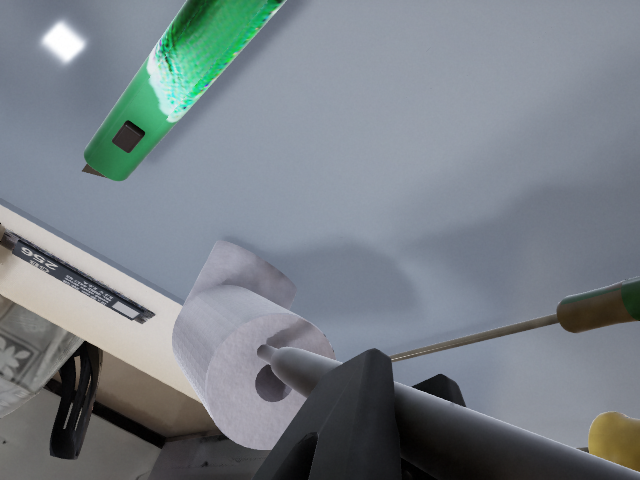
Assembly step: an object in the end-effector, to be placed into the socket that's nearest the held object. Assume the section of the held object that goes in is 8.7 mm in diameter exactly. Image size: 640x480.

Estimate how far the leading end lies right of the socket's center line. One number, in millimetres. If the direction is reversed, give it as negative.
-4
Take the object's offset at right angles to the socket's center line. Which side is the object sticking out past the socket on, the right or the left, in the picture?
left
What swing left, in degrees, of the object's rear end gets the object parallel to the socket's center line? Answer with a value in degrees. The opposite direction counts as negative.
-1
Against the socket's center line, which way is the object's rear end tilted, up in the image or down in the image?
Up
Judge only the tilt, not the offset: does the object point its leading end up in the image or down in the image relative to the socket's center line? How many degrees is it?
Down, 5 deg
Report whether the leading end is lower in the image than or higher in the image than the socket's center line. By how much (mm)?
Higher, 9 mm
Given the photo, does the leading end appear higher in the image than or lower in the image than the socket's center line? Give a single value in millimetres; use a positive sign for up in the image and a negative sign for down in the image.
9
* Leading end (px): [264, 352]
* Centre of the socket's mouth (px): [274, 382]
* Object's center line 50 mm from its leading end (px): [338, 388]
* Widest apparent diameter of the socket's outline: 41 px
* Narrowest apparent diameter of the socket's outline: 37 px
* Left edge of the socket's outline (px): [255, 384]
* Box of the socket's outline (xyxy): [255, 361, 293, 402]
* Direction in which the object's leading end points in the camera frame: [-0.35, 0.04, 0.94]
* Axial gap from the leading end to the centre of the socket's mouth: 3 mm
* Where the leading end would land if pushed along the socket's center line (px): [261, 349]
